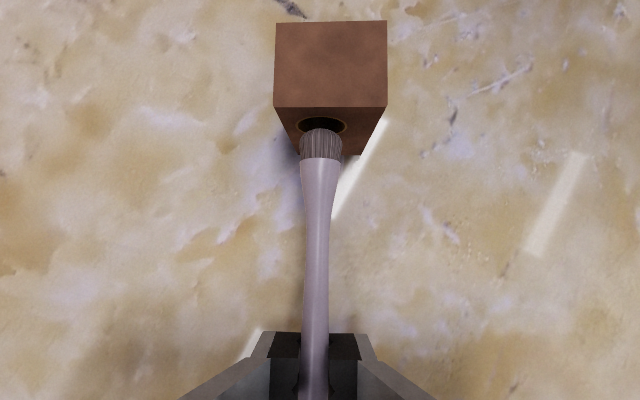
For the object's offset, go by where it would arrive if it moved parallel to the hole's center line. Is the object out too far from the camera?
No
